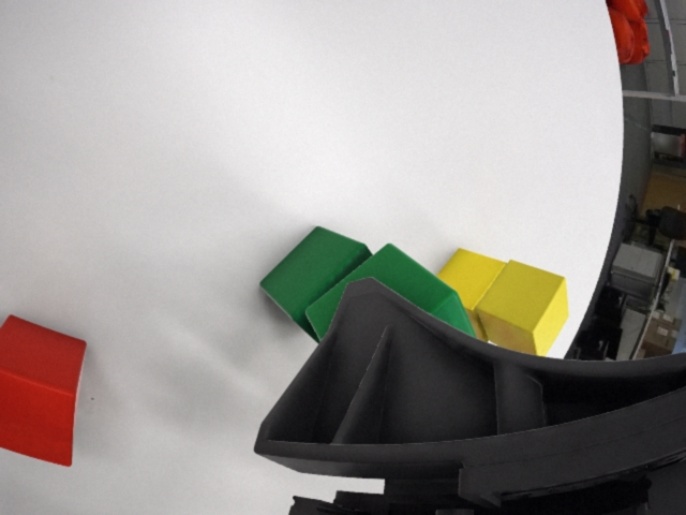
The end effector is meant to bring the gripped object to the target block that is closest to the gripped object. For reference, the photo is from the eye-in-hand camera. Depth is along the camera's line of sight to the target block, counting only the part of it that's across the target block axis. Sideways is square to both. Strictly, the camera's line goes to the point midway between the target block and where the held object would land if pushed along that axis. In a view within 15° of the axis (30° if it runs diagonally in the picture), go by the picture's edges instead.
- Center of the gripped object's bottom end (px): (371, 307)
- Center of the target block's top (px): (356, 311)
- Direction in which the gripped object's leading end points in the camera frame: [-0.38, -0.39, 0.84]
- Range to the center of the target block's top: 16.9 cm
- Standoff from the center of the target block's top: 6.5 mm
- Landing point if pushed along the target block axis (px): (363, 302)

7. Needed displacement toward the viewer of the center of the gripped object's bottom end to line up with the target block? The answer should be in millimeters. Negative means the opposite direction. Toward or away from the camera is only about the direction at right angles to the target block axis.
0.6

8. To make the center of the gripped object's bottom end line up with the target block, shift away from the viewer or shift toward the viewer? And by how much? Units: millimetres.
0.6 mm toward

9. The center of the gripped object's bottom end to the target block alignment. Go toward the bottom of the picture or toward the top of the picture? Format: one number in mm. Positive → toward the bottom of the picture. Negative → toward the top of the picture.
5.5

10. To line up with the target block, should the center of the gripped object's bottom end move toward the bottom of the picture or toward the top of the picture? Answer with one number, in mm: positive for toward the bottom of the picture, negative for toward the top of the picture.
5.5

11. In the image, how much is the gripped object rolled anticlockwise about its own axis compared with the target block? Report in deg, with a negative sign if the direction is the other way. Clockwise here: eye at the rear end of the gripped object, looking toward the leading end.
-0.9

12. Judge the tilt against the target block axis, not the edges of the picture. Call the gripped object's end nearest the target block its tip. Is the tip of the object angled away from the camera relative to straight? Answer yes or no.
yes

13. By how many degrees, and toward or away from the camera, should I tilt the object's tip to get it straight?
2.0 degrees, toward the camera.
